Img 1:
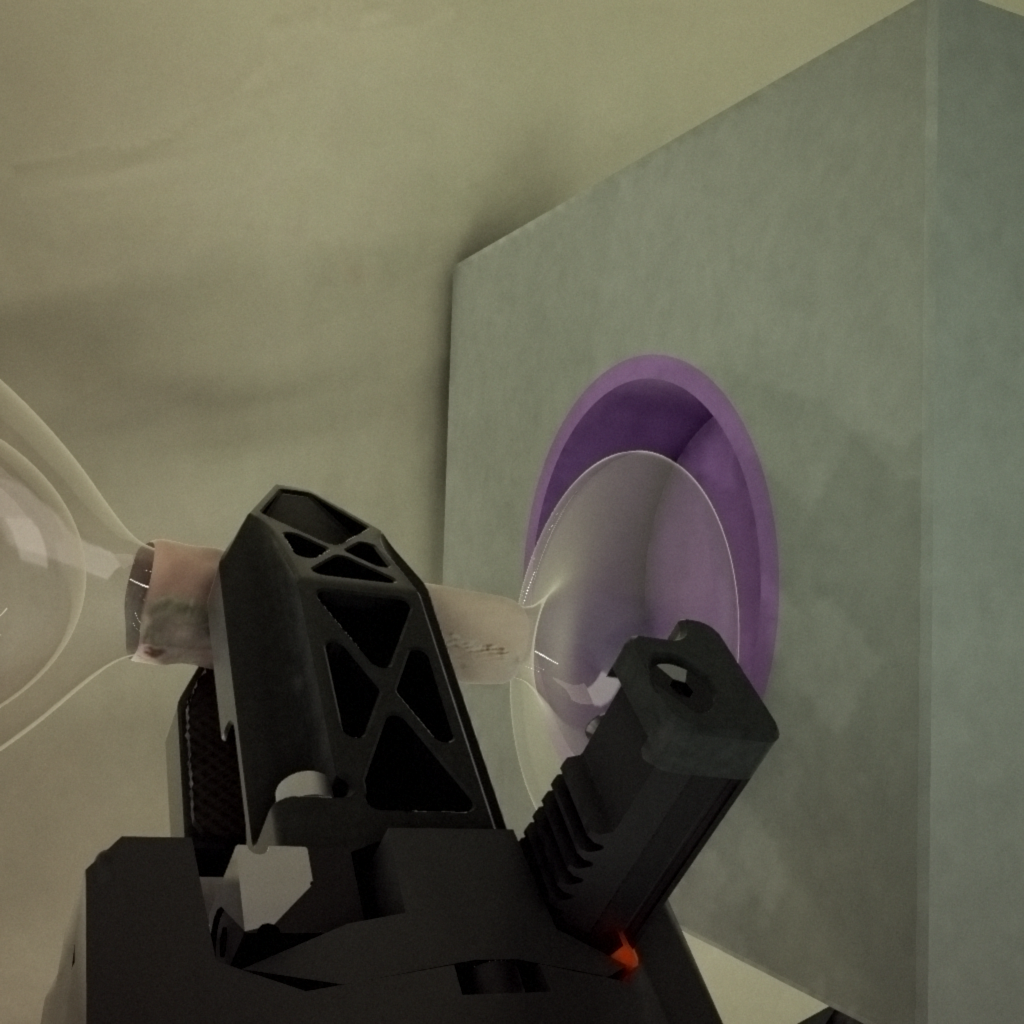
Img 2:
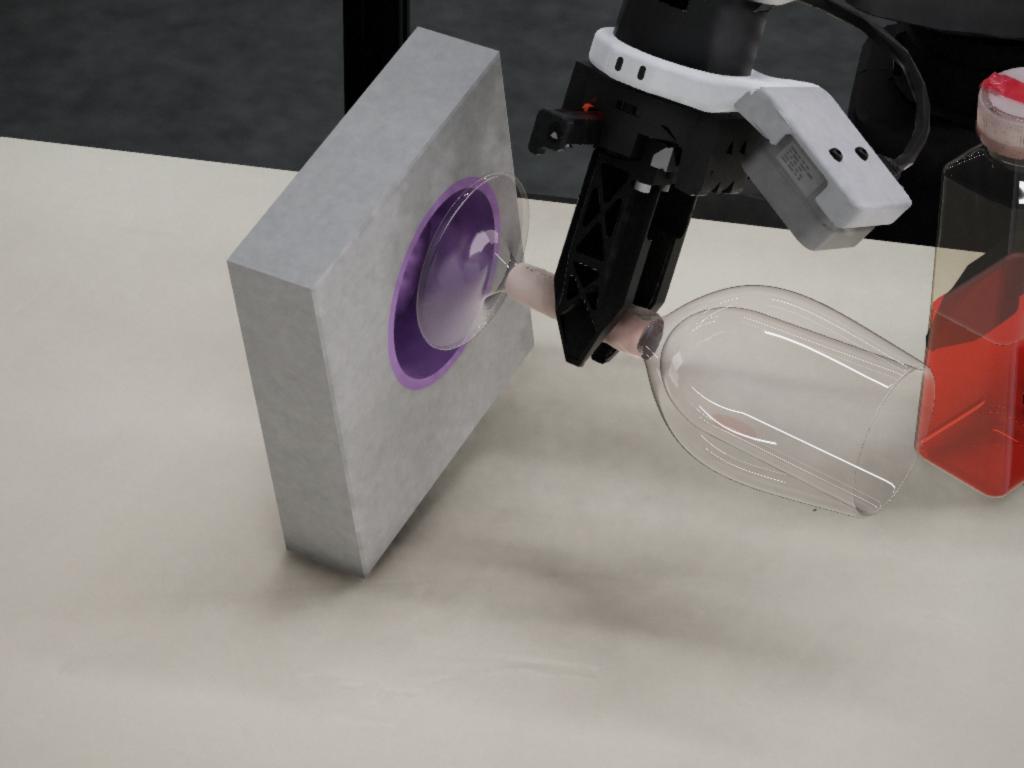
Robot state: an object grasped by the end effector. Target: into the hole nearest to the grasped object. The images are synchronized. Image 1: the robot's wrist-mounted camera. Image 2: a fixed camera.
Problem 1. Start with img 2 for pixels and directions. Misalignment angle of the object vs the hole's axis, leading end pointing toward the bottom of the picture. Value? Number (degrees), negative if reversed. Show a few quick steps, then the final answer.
Leading end at (471, 260)
50 mm back along its center line: (585, 309)
If it were straight, that would be at (592, 300)
The difference has a component of 10.6 px toward the bottom of the picture
At about 2.81 px/mm, that's 10.6 / 2.81 = 3.8 mm
Its back end leans asin(3.8 / 50) = 4° that way, so its leading end points toward the top of the picture
So: -4
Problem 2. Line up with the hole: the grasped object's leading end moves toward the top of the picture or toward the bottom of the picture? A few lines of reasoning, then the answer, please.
Leading end at (471, 260), hole at (445, 283)
Gap along the axis ≈ 4.8 mm
Pushed straight in, it lands at (459, 256)
Its miss has a component of 30.4 px toward the top of the picture
Scale that way ≈ 2.77 px/mm
Offset = 30.4 / 2.77 = 11.0 mm
So: down
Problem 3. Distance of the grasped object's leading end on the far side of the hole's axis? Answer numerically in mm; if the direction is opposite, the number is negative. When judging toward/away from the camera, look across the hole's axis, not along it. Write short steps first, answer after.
Img 2: leading end at (471, 260), hole at (445, 283)
Img 1: leading end at (613, 652), hole at (627, 586)
Let g be the gap along the axis, d the offset away from img 2's camera, and s the offset downward in img 2
s ≈ -11.0 mm
In img 2 it looks 6.1 mm out along the axis: 0.91 g + 0.41 d = 6.1
In img 1 it looks 11.3 mm across the axis (down is positive): 0.63 d - 0.78 s = 11.3
Solving: g = 4.8 mm, d = 4.3 mm
So: +4.3
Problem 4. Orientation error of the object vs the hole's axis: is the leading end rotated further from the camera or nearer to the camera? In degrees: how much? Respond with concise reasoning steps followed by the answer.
Leading end at (471, 260)
50 mm back along its center line: (585, 309)
If it were straight, that would be at (592, 300)
The difference has a component of 3.1 px nearer to the camera
At about 1.06 px/mm, that's 3.1 / 1.06 = 2.9 mm
Its back end leans asin(2.9 / 50) = 3° that way, so its leading end points further from the camera
So: 3° further
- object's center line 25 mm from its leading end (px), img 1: (479, 638)
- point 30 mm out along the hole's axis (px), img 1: (470, 581)
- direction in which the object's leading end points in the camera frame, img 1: [0.89, 0.15, 0.43]
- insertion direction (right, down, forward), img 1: [0.90, 0.05, 0.44]
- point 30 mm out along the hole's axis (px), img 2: (517, 308)
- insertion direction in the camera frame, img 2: [-0.87, -0.30, 0.39]
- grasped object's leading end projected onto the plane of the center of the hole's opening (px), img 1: (637, 652)
